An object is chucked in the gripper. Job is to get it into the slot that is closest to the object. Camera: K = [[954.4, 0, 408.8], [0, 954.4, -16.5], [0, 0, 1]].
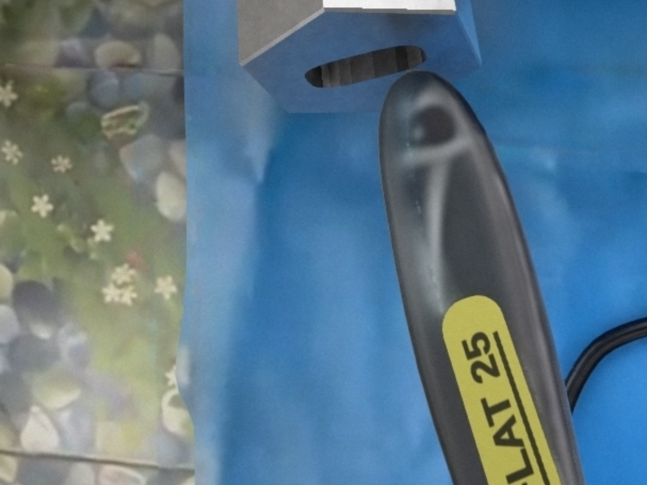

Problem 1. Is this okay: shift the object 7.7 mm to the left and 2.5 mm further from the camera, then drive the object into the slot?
Not yet. Tilt the object's tail end 6.0 degrees to the left, pivoting on its leading end. Then make that move, and push it straight in.
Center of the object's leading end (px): (411, 72)
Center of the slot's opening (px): (365, 67)
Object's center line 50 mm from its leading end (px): (492, 377)
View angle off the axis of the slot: 63.3 degrees
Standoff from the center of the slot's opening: 3.5 mm
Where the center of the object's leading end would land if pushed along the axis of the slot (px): (408, 54)
